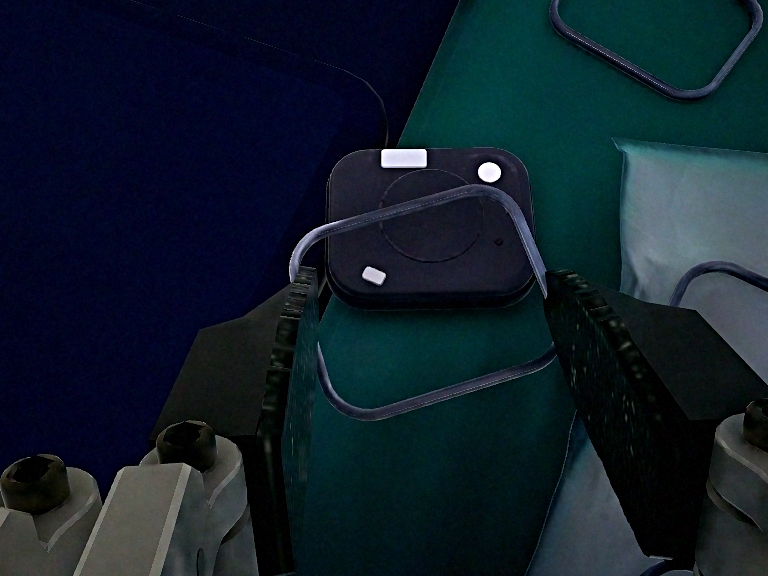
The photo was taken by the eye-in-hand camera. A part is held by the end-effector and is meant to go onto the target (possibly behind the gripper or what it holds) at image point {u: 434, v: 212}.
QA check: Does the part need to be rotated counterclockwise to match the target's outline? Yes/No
No
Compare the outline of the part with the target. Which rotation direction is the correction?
Clockwise
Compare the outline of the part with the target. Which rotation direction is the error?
Counterclockwise
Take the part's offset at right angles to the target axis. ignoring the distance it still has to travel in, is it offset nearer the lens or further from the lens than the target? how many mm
nearer the lens, 21.5 mm
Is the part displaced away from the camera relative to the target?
No
